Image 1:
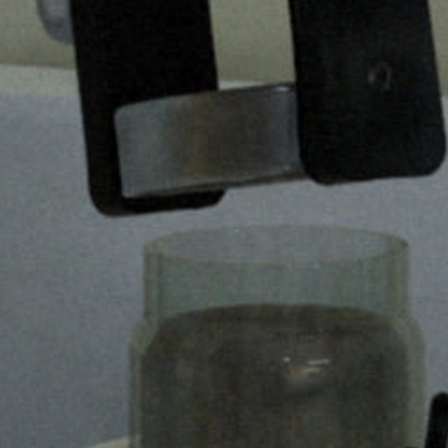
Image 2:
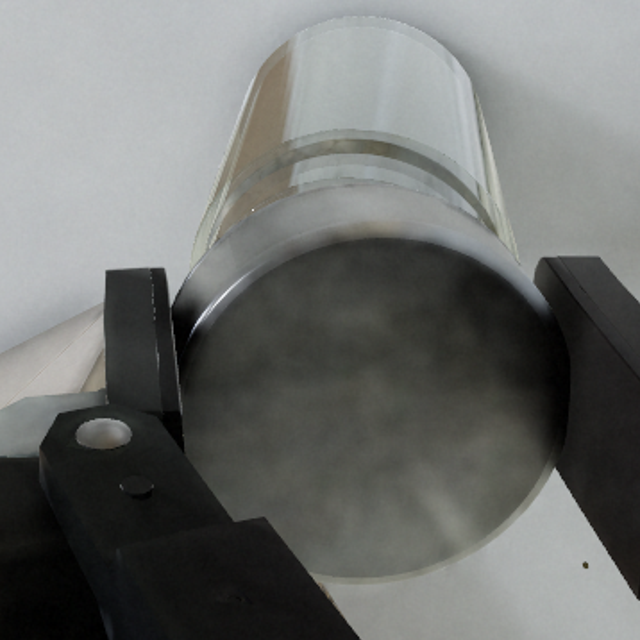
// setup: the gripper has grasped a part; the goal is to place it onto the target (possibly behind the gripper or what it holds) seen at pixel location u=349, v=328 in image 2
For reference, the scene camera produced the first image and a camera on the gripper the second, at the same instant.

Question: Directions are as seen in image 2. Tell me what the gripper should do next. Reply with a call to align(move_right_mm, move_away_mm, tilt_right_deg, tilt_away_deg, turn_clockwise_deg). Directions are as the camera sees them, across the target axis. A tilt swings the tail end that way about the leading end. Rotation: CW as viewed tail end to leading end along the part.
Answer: align(-0.3, -0.2, -11, -1, 0)
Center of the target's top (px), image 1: (276, 244)
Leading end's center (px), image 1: (275, 179)
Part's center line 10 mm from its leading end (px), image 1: (267, 111)
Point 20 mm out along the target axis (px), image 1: (275, 108)
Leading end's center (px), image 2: (350, 362)
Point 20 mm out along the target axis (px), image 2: (345, 400)
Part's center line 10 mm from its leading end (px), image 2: (366, 402)
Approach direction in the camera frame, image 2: [0.19, -0.29, 0.94]
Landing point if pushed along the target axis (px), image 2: (351, 329)
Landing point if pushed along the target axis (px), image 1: (275, 244)
